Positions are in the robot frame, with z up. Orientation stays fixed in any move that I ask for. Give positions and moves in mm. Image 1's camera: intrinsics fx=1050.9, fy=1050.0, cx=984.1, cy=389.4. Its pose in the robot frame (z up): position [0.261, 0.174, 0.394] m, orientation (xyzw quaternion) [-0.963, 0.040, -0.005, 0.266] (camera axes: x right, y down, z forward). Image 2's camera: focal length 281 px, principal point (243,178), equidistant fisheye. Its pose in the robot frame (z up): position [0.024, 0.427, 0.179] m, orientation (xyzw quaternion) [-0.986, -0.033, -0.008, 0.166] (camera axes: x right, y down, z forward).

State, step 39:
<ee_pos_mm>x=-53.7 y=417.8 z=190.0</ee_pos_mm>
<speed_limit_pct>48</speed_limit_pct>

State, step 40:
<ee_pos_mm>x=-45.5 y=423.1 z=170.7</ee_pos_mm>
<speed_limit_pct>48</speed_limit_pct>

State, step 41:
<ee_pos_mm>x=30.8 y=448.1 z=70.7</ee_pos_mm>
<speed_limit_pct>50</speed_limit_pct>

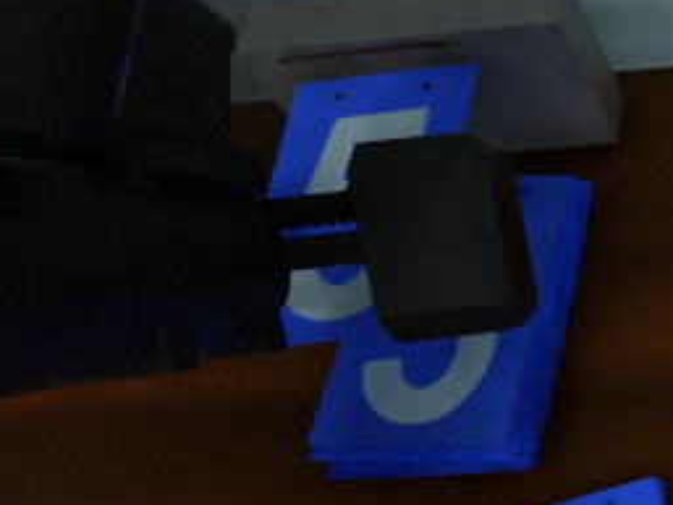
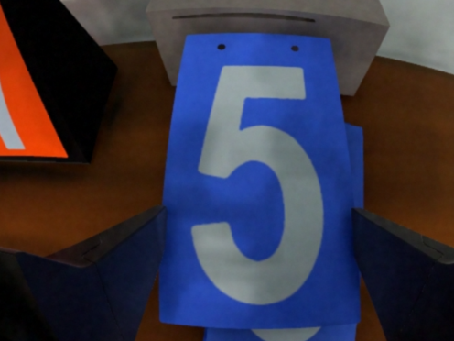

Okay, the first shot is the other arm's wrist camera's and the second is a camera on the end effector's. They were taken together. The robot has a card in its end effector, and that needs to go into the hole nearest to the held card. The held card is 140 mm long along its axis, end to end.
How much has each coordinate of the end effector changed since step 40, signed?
x=76.3 y=25.0 z=-100.0
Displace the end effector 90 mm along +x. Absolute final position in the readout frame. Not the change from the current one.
x=120.8 y=448.1 z=70.7
